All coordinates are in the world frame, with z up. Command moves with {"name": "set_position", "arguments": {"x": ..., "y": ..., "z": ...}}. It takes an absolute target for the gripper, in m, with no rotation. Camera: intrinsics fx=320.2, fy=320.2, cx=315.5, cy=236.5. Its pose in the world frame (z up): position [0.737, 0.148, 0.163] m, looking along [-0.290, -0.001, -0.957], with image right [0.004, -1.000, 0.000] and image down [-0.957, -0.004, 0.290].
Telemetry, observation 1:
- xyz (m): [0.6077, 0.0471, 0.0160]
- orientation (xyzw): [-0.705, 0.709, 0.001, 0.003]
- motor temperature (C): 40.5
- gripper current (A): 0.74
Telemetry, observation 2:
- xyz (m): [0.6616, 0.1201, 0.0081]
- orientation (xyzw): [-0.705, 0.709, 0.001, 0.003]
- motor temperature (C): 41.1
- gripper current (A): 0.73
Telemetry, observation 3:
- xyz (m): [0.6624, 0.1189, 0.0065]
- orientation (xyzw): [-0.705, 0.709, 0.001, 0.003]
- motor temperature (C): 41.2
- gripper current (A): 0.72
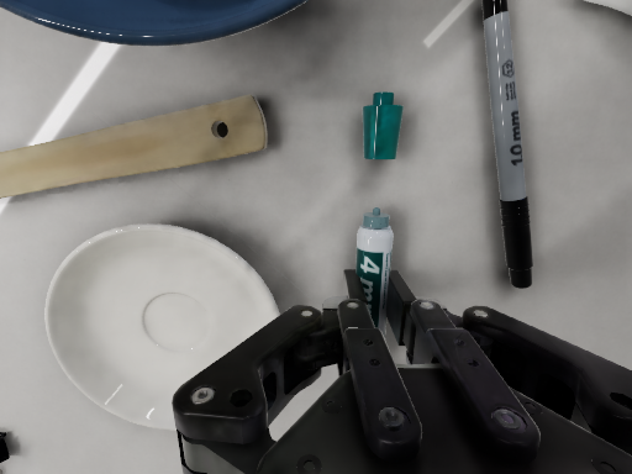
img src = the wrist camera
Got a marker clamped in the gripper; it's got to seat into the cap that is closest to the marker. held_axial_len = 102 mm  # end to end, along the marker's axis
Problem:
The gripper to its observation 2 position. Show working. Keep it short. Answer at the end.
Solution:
Now at [0.6624, 0.1189, 0.0065]
Move by [-0.0008, 0.0012, 0.0016]
x: 0.6624 - 0.0008 = 0.6616
y: 0.1189 + 0.0012 = 0.1201
z: 0.0065 + 0.0016 = 0.0081
Answer: {"name": "set_position", "arguments": {"x": 0.6616, "y": 0.1201, "z": 0.0081}}
